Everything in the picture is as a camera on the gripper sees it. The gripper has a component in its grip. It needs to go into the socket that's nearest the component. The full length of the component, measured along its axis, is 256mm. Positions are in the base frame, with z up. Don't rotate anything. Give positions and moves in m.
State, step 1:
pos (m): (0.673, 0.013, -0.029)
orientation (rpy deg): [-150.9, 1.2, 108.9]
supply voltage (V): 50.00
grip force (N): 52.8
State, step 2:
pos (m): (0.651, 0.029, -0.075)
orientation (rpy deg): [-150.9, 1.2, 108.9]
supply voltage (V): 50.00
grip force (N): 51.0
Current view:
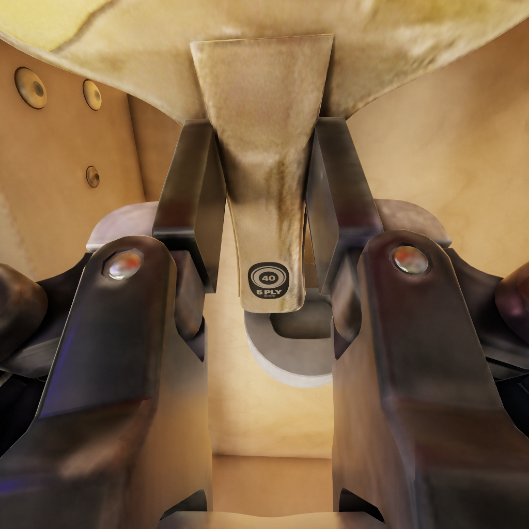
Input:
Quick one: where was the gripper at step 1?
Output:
(0.673, 0.013, -0.029)

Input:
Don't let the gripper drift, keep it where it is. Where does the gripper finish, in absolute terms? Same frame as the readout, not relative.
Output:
(0.651, 0.029, -0.075)
